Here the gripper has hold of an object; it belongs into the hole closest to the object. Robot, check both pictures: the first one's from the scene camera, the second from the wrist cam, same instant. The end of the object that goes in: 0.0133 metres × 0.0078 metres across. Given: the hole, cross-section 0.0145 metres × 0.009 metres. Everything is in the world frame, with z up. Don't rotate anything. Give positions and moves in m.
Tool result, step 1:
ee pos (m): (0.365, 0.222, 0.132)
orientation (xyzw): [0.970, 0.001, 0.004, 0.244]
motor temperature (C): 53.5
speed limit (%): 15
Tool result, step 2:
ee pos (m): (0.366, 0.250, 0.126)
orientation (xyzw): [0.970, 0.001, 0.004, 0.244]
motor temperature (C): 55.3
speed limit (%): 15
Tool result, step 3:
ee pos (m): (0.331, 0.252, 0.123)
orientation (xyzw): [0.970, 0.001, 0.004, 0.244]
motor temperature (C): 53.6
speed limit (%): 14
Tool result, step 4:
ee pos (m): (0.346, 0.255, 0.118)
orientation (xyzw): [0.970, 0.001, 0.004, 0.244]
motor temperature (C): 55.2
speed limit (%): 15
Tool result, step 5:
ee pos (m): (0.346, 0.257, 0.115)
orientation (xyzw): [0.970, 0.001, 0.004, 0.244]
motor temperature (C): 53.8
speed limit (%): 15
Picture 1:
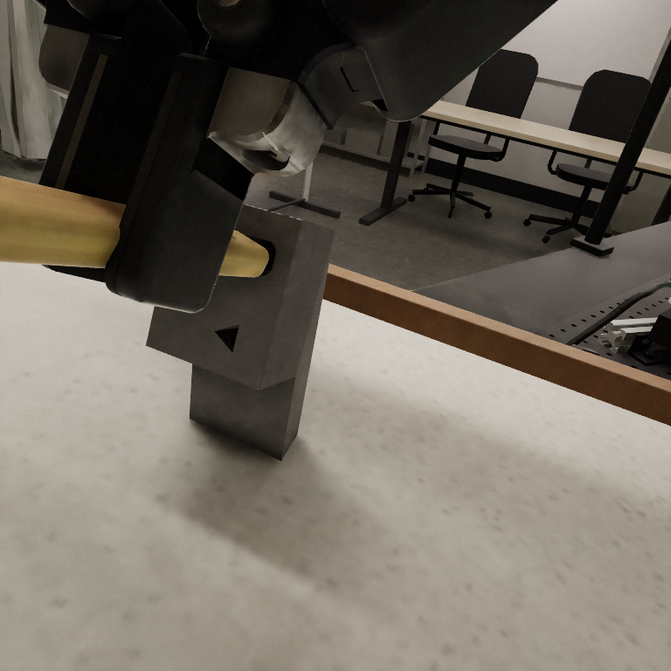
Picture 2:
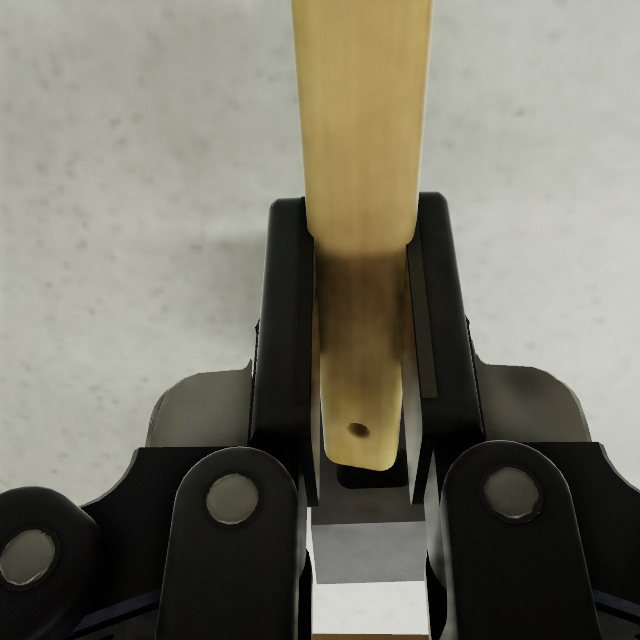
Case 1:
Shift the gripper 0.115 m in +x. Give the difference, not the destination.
(0.115, 0.000, 0.000)
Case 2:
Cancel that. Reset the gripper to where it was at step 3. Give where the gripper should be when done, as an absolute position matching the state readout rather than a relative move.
(0.331, 0.252, 0.123)
